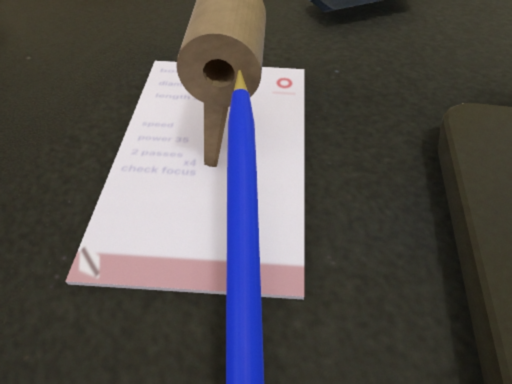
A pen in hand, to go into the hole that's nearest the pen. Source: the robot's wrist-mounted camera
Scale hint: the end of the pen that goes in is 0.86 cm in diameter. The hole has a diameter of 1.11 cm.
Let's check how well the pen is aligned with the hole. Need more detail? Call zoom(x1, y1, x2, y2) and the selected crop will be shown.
zoom(190, 30, 300, 140)
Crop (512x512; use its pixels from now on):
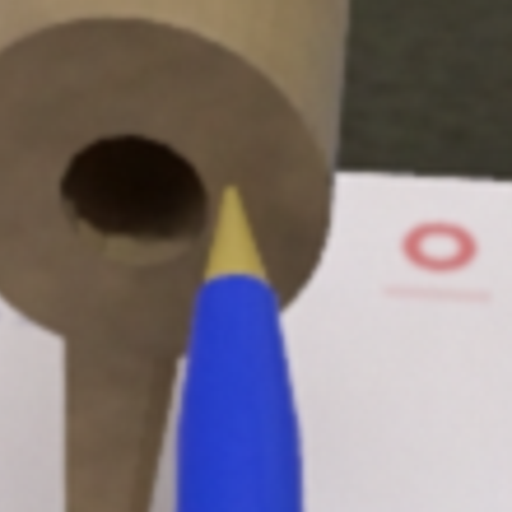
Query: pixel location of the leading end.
[231, 191]
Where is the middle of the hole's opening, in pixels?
[134, 202]
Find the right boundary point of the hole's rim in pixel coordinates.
[208, 217]
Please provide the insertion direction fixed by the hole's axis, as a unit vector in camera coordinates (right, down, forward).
[0.06, -0.77, 0.63]
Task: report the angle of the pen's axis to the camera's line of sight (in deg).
46
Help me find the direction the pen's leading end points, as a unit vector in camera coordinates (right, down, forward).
[-0.03, -0.90, 0.44]
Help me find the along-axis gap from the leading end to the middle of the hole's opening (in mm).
0.5
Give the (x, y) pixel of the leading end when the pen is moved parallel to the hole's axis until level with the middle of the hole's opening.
[231, 187]
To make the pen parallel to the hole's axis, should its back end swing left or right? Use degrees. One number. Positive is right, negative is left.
-7
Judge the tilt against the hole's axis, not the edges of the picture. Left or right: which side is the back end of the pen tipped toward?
Right
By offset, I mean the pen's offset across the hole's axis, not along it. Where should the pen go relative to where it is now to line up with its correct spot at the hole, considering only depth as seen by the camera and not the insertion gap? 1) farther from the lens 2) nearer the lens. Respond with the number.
1
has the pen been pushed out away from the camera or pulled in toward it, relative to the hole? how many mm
pulled in toward the camera, 2.9 mm
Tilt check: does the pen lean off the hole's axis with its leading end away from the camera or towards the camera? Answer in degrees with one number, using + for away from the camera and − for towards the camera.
-12
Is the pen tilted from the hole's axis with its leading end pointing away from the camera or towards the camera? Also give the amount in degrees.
12° towards
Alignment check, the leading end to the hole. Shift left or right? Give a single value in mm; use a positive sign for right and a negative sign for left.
-6.9
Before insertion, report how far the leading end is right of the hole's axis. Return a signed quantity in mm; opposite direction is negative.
+6.9
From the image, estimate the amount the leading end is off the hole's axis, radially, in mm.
7.5
